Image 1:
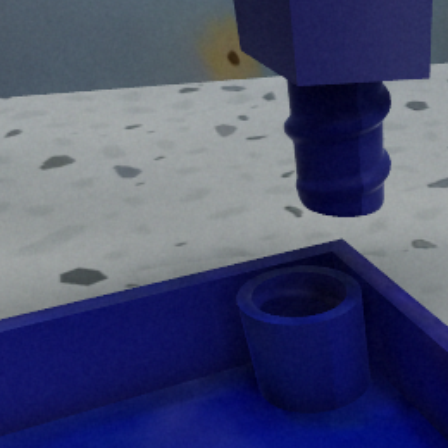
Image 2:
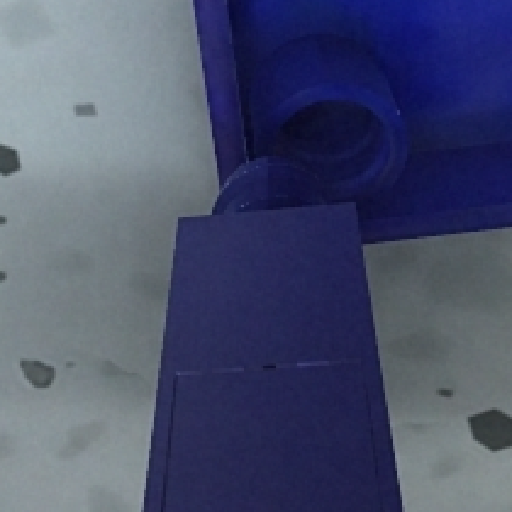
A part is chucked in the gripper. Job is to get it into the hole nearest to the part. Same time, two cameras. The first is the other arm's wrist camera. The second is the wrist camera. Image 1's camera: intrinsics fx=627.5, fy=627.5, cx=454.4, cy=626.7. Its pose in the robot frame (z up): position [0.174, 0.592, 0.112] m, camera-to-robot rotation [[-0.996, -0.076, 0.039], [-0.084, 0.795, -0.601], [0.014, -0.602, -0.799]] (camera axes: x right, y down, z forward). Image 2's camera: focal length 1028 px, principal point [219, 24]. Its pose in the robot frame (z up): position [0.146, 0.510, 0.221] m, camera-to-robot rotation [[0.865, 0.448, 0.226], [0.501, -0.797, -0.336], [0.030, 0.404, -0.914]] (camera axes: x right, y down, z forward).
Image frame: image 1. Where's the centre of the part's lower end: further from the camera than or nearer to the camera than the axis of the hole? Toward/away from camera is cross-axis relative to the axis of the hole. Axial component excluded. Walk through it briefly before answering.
Image 1: leading end at [341, 201], hole at [299, 293]
Image 2: leading end at [273, 200], hole at [331, 151]
Let g be the gap along the axis, d the offset away from image 1's camera, and s the offset to the right in image 1
s ≈ 13.9 mm
In image 1 it looks 18.8 mm out along the axis: 0.91 g + 0.42 d - 0.02 s = 18.8
In image 2 it looks 6.6 mm out along the axis: 0.53 g + 0.74 d - 0.41 s = 6.6
Solving: g = 19.9 mm, d = 2.4 mm
Final answer: further
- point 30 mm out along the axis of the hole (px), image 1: [275, 157]
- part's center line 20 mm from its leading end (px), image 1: [335, 97]
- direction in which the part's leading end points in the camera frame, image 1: [-0.07, 0.62, 0.78]
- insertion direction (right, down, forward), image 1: [-0.01, 0.60, 0.80]
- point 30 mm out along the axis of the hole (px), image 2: [352, 234]
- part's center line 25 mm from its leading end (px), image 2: [275, 280]
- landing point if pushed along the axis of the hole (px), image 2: [266, 148]
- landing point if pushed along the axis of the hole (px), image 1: [351, 285]
